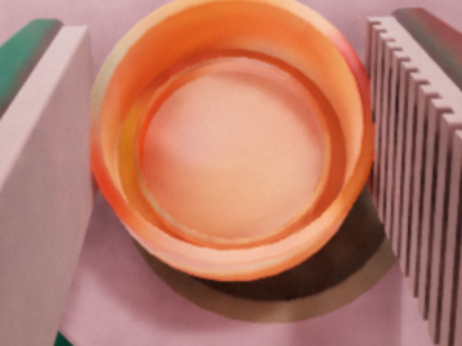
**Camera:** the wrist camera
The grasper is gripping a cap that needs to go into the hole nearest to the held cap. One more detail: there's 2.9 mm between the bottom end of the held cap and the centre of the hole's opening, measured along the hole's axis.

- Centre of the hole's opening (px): [269, 171]
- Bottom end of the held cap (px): [231, 157]
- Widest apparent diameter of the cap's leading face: 253 px
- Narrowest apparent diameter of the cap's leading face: 239 px
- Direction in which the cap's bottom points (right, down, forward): [0.00, 0.30, 0.95]
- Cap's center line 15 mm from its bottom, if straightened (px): [226, 113]
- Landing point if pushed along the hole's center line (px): [232, 164]
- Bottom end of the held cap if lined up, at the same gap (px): [269, 163]
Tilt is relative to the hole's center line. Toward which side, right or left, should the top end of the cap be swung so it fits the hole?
left
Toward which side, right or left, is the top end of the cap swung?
right
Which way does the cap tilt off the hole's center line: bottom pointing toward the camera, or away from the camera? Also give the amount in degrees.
Away, 1°
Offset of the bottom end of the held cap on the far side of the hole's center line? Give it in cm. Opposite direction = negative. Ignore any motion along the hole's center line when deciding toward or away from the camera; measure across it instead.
+0.12
